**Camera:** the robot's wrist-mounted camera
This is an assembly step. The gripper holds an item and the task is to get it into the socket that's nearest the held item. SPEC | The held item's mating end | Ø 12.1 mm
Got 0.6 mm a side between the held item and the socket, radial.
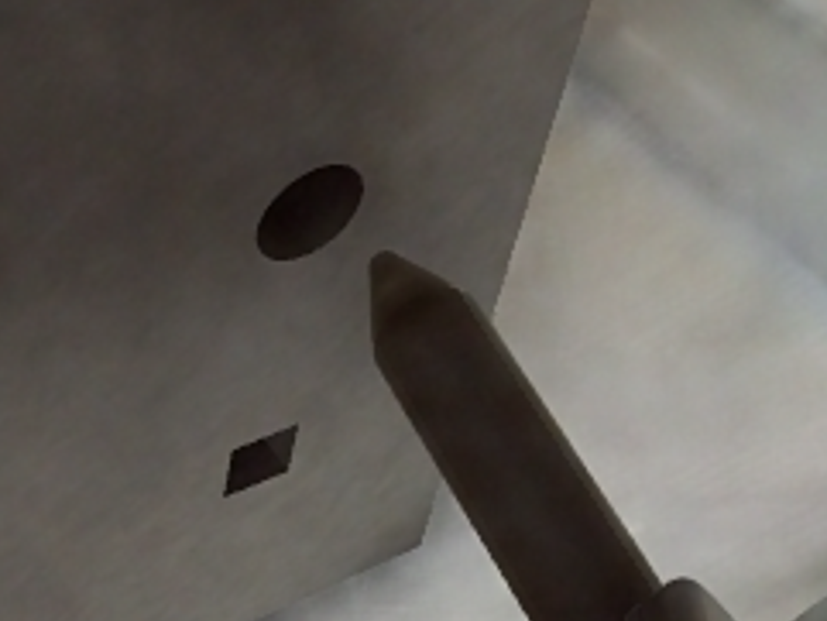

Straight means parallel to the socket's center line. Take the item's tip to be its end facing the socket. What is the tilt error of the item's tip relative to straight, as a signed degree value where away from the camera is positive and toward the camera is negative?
+13°

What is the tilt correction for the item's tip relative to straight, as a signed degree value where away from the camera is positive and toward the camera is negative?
-13°

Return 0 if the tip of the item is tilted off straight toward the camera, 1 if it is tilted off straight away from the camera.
1

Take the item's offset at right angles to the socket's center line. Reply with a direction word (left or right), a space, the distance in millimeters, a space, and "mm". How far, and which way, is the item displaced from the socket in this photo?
right 3 mm

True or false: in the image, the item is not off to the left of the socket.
True

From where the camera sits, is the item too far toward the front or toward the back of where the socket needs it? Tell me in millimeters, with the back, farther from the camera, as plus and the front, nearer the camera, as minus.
+2 mm

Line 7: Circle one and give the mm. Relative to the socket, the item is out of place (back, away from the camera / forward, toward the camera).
Back, away from the camera, 2 mm

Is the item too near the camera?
No

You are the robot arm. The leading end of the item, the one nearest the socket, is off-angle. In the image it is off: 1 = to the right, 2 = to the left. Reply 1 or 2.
1

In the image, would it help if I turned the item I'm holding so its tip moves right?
No
